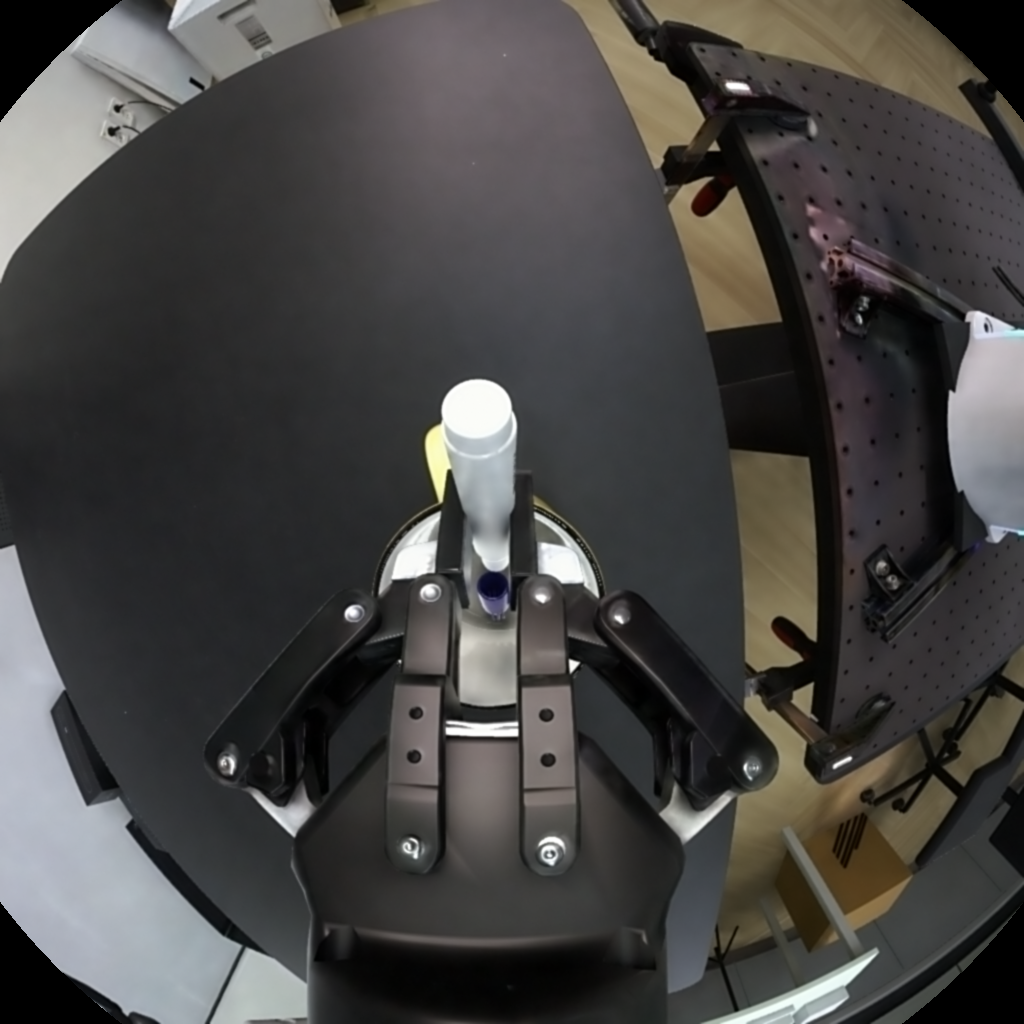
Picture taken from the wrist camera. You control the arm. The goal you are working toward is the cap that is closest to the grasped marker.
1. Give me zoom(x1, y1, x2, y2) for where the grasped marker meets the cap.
zoom(430, 490, 560, 620)
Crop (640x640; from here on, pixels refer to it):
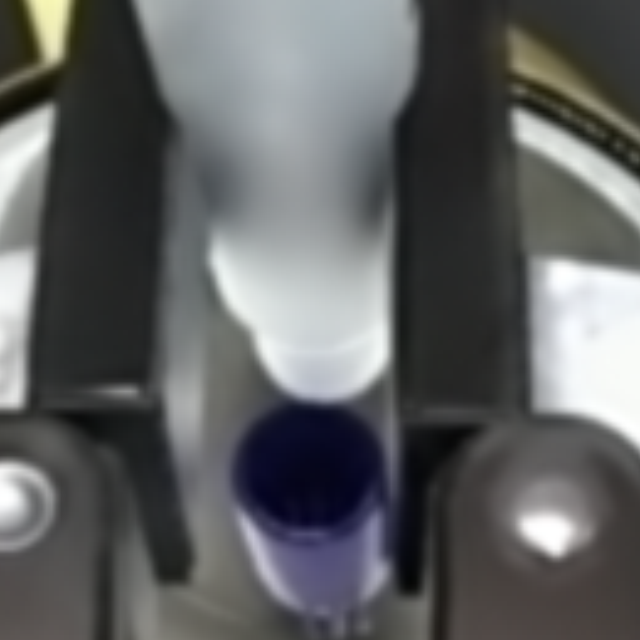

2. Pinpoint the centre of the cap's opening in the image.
(308, 471)

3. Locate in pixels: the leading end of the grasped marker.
(323, 336)

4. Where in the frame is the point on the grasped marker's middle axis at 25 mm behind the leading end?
(314, 267)

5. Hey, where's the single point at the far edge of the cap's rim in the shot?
(298, 411)

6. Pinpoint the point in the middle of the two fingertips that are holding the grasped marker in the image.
(296, 1)

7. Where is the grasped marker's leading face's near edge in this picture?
(335, 401)

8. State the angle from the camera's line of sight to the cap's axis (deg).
21

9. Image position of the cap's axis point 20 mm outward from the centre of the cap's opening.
(294, 396)

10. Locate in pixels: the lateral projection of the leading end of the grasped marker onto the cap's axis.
(287, 360)

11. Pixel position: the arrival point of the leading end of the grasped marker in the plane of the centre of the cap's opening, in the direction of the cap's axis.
(340, 449)

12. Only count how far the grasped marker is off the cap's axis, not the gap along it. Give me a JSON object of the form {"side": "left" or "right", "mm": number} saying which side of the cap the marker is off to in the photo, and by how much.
{"side": "right", "mm": 3.6}

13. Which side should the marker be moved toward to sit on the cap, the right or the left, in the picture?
left

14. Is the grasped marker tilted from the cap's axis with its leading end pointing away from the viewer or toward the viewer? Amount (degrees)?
11° away

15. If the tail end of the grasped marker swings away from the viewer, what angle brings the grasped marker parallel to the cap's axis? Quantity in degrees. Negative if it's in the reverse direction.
11

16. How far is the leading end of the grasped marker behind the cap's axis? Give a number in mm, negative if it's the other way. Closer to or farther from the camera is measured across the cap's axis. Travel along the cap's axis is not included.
1.7

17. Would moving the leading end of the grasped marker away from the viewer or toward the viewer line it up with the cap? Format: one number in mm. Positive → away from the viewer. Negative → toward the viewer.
-1.7
